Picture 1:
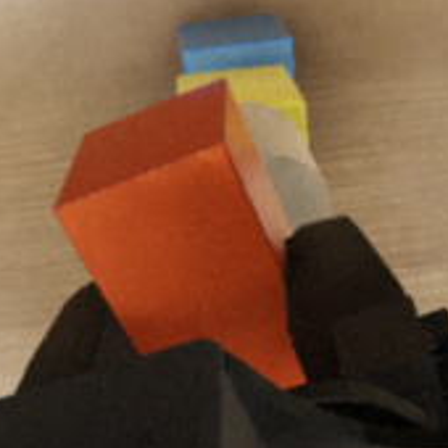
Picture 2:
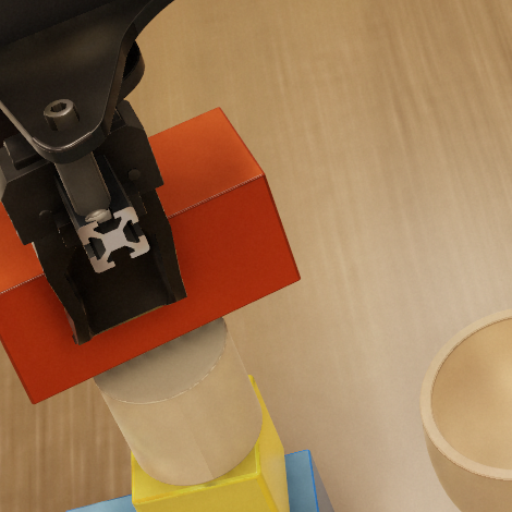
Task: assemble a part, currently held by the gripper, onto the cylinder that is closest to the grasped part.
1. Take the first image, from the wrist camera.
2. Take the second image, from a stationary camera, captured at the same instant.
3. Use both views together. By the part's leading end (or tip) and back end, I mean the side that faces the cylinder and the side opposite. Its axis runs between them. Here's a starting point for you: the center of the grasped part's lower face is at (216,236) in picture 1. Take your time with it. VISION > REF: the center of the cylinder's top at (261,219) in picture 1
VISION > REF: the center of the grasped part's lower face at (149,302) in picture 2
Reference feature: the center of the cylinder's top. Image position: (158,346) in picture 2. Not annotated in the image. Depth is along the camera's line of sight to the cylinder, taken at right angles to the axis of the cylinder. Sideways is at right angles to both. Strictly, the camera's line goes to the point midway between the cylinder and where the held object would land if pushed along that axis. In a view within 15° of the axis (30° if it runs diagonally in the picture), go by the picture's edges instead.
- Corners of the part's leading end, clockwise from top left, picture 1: (81,134), (226,75), (332,324), (207,364)
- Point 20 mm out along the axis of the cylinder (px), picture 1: (277,273)
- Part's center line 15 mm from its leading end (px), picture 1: (215,278)
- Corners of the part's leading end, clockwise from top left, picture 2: (1,322), (255,207), (302,280), (33,406)
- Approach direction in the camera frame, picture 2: [0.20, 0.70, 0.69]
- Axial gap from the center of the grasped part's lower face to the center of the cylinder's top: 3.5 mm
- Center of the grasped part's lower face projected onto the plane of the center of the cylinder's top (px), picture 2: (154,312)
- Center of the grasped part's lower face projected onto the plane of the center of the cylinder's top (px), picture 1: (214,227)

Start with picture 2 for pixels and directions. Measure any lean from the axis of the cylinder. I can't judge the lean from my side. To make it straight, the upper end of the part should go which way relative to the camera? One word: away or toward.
toward

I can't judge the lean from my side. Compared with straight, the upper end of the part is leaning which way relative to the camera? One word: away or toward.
away

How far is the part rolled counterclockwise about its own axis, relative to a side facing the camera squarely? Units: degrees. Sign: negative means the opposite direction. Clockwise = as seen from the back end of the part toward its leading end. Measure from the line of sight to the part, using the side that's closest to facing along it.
2

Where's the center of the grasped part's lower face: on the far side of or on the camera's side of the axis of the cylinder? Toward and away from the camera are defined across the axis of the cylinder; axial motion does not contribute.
Far side
